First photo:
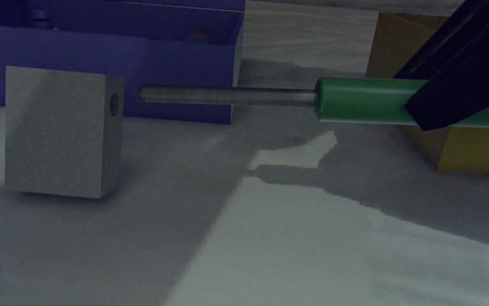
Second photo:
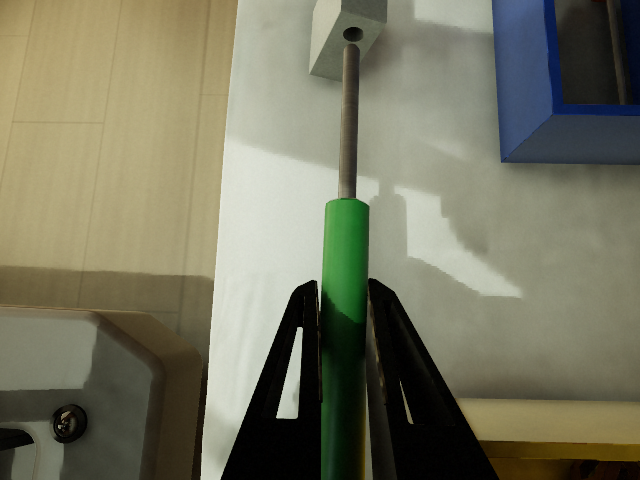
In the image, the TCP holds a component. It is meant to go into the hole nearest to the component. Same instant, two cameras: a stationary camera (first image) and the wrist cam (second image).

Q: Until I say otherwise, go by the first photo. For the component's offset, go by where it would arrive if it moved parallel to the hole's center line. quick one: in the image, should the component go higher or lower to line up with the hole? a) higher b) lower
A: b

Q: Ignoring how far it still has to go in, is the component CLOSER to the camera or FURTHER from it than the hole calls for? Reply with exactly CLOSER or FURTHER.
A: CLOSER

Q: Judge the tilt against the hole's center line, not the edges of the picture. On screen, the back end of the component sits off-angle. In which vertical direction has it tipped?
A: Up

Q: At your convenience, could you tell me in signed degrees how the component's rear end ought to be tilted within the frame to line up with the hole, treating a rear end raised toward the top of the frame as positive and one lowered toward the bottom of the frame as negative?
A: -3°

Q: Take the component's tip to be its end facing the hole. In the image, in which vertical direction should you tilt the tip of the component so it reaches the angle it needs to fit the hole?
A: Up
